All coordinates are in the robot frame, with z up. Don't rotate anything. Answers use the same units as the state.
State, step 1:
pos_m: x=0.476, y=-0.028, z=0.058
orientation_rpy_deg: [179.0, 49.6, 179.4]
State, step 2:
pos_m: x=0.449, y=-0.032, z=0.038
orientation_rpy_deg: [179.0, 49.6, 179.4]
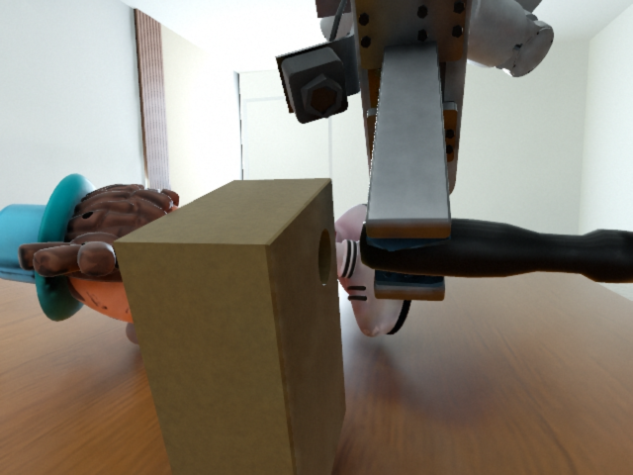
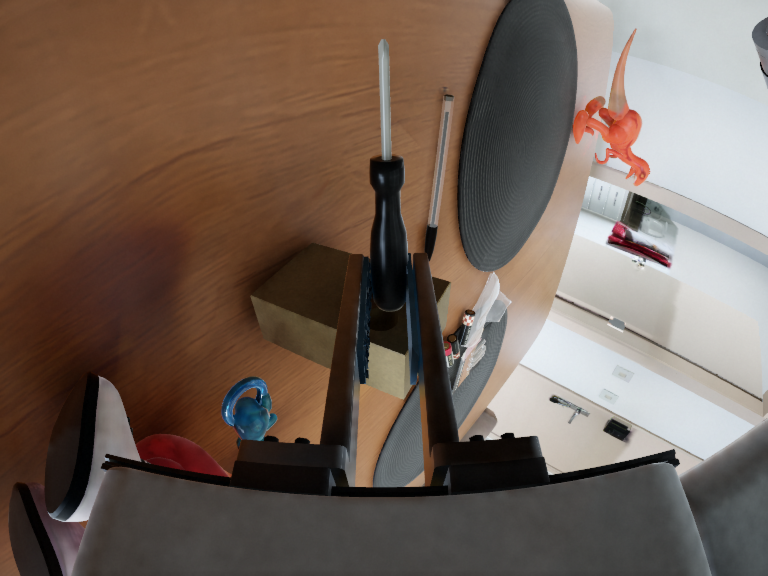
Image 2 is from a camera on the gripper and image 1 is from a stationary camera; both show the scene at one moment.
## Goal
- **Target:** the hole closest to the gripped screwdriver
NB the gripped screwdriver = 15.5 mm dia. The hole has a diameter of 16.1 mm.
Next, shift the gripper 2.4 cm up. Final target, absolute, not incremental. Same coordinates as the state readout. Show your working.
Now at x=0.449, y=-0.032, z=0.038
Move by x=0.000, y=0.000, z=0.024
x: 0.449 + 0.000 = 0.449
y: -0.032 + 0.000 = -0.032
z: 0.038 + 0.024 = 0.062
So: x=0.449, y=-0.032, z=0.062
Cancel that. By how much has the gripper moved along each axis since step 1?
x=-0.027, y=-0.004, z=-0.020
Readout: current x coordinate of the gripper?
0.449
